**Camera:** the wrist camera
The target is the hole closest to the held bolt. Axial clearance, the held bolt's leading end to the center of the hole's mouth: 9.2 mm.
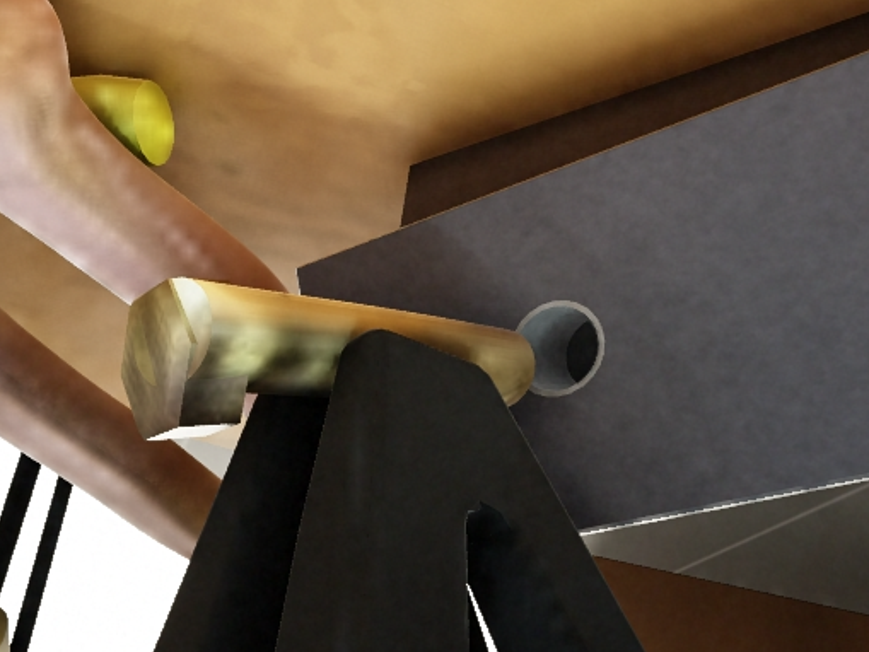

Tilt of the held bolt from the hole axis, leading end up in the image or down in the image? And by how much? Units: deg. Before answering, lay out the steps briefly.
Leading end at (505, 370)
30 mm back along its center line: (273, 345)
If it were straight, that would be at (294, 355)
The difference has a component of 8.6 px up in the image
At about 13.15 px/mm, that's 8.6 / 13.15 = 0.7 mm
Its tail end leans asin(0.7 / 30) = 1° that way, so its leading end points down in the image
Answer: Down, 1°
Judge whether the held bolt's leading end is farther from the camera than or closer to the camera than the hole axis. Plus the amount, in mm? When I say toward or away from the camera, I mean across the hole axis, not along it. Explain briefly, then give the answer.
Leading end at (505, 370), hole at (556, 348)
Gap along the axis ≈ 9.2 mm
Pushed straight in, it lands at (552, 373)
Its miss has a component of 1.4 px farther from the camera
Scale that way ≈ 8.44 px/mm
Offset = 1.4 / 8.44 = 0.2 mm
Answer: Farther, 0.2 mm
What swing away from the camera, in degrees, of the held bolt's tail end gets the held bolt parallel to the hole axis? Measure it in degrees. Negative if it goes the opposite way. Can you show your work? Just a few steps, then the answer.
If it were straight, the held bolt would be seen about 32° from end-on
It's seen about 37° from end-on
Its tail end leans 37 - 32 = 5° farther from the camera, so its leading end points closer to the camera
Answer: -5
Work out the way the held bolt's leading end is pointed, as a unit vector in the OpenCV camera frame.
[0.60, 0.10, 0.79]
